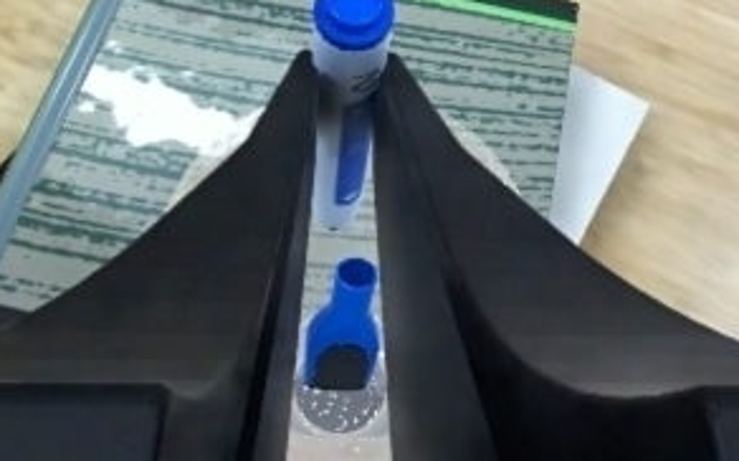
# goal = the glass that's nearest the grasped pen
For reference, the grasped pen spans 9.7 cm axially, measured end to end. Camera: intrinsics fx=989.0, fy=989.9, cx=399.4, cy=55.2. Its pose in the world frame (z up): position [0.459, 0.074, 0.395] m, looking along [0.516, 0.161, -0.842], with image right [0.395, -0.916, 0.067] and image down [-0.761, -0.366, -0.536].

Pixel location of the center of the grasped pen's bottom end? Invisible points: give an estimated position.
[333, 226]
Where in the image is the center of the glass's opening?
[349, 250]
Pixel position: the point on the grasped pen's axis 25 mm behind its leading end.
[337, 187]
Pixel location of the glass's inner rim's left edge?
[167, 244]
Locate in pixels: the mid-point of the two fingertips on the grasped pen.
[343, 68]
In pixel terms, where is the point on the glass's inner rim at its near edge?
[341, 439]
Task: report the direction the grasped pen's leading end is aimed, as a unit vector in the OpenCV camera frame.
[-0.09, 0.44, 0.89]
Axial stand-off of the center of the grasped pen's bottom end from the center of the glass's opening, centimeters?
0.1 cm
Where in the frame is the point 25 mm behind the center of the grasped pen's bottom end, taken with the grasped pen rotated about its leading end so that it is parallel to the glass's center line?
[334, 174]
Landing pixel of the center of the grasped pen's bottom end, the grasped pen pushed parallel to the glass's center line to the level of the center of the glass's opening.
[333, 228]
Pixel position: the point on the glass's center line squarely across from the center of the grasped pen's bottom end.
[349, 248]
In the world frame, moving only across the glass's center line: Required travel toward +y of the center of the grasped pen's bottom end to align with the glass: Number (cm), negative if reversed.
-0.5
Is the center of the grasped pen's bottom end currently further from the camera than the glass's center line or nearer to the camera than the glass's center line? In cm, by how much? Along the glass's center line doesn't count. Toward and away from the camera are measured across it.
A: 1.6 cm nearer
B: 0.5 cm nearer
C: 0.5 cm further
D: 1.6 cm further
C
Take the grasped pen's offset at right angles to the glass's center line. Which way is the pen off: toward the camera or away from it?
Away from the camera, 5 mm.
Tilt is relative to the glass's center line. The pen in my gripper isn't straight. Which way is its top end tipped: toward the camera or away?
Toward the camera.
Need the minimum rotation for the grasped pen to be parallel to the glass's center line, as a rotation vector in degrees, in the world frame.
[-4, 5, 0]
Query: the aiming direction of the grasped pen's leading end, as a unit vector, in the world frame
[0.09, 0.06, -0.99]
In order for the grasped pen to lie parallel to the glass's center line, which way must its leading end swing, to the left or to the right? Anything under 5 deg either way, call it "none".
none
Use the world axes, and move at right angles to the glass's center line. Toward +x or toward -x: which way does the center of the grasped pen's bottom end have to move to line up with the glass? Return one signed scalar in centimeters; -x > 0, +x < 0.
0.3
